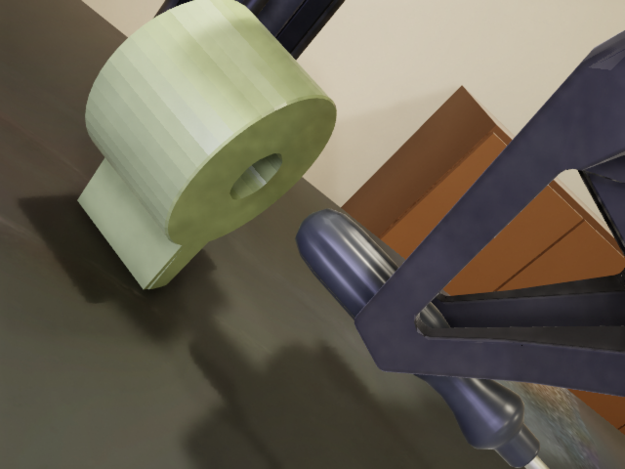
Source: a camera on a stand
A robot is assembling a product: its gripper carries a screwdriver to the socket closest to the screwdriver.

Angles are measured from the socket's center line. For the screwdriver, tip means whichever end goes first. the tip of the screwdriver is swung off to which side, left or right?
left

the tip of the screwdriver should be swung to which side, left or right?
right

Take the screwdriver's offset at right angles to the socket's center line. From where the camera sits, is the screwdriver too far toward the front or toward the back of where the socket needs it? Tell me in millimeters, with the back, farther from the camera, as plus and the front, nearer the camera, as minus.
-4.3 mm

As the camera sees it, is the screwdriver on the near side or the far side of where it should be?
the near side

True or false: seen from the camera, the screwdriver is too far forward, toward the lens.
True

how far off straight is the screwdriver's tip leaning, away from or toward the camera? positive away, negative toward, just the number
-4.5°

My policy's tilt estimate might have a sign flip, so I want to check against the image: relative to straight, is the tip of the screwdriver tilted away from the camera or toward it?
The tip is tilted toward the camera.

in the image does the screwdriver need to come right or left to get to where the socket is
left

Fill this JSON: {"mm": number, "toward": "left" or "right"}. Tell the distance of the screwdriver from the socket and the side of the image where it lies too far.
{"mm": 3.1, "toward": "right"}

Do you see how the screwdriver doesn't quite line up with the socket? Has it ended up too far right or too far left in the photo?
It's ended up too far right.
